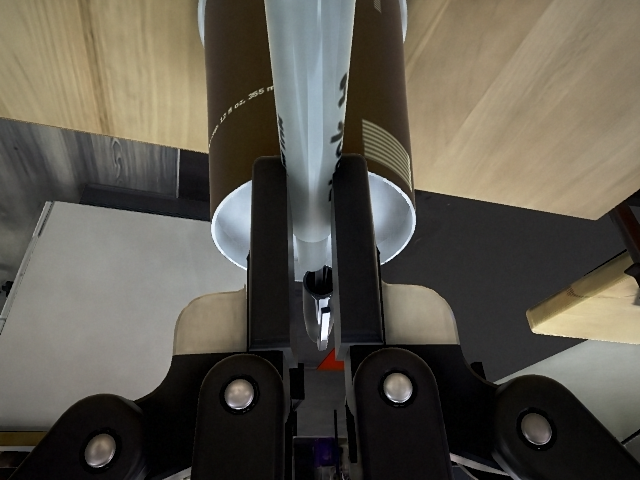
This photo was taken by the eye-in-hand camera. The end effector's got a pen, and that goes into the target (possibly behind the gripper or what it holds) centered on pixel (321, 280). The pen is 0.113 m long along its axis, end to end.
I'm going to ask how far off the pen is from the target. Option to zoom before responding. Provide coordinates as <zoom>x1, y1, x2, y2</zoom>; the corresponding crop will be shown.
<zoom>240, 180, 390, 330</zoom>
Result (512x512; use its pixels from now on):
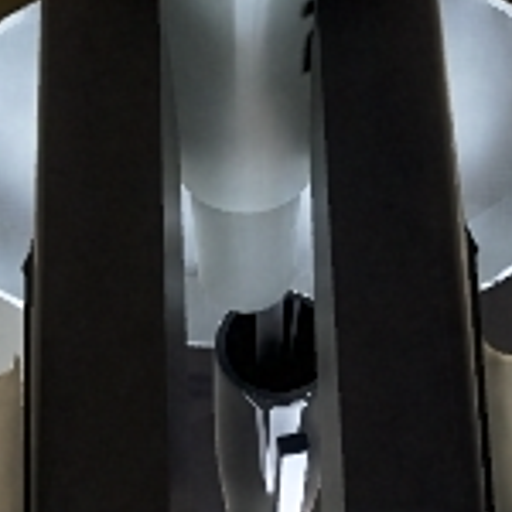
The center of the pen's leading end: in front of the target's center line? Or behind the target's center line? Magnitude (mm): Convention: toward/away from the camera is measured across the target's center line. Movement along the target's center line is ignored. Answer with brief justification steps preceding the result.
Leading end at [246, 266], target at [278, 343]
Gap along the axis ≈ 10.2 mm
Pushed straight in, it lands at [245, 320]
Its miss has a component of 21.1 px away from the viewer
Scale that way ≈ 9.14 px/mm
Offset = 21.1 / 9.14 = 2.3 mm
=> 2.3 mm behind
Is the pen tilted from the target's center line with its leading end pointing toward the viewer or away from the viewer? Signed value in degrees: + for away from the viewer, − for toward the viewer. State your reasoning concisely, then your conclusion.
If it were straight, the pen would be seen about 31° from end-on
It's seen about 21° from end-on
Its back end leans 31 - 21 = 10° toward the viewer, so its leading end points away from the viewer
=> +10
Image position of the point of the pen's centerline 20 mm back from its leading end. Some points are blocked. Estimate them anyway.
[245, 176]
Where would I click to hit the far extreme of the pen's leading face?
[248, 220]
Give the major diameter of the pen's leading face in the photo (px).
99
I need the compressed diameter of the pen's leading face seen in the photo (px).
92
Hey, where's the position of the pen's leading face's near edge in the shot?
[244, 313]
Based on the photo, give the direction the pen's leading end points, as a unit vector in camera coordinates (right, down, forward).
[-0.01, 0.39, 0.92]
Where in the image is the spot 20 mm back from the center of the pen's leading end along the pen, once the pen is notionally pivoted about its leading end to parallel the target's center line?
[249, 136]
